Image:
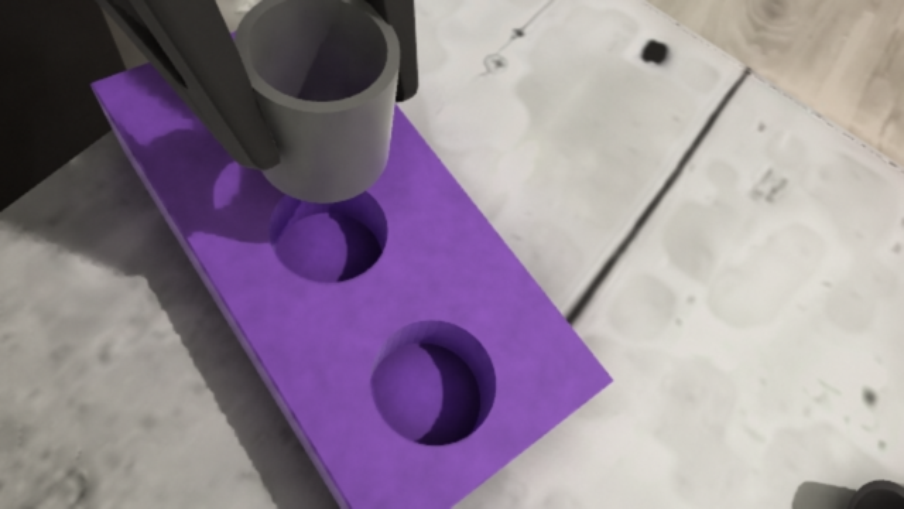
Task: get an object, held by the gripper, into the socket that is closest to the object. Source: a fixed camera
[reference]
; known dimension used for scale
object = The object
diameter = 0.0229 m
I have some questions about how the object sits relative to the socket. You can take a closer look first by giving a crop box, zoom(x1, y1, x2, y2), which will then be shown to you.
zoom(110, 40, 480, 410)
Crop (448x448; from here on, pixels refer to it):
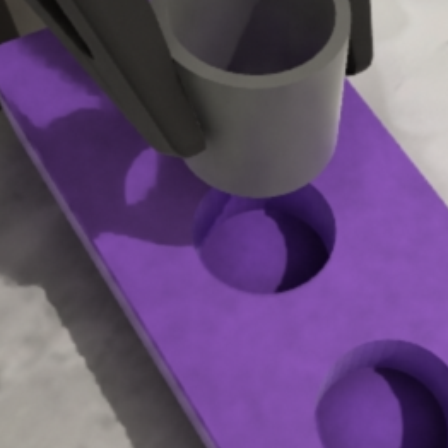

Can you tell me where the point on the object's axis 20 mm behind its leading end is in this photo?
[253, 32]

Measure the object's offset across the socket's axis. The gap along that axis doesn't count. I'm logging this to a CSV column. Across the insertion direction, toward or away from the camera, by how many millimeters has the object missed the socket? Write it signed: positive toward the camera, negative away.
-5.0

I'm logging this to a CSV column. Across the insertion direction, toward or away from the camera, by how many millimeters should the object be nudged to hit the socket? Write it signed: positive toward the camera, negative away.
5.0

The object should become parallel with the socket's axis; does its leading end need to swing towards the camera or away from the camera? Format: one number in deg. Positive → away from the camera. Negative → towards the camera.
0

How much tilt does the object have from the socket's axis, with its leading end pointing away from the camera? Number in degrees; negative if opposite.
0

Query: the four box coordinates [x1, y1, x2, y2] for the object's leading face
[174, 65, 337, 197]

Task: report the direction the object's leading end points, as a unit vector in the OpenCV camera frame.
[-0.16, 0.43, 0.89]

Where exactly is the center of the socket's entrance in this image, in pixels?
[265, 228]

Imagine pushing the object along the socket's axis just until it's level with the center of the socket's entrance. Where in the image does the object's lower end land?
[259, 203]

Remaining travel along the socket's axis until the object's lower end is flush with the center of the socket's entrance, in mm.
21.5 mm

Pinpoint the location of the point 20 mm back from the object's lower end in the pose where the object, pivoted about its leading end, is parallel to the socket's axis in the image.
[255, 32]

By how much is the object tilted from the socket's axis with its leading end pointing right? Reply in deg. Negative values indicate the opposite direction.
1

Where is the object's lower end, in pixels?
[257, 128]

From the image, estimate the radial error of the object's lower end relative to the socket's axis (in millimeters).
5.0 mm
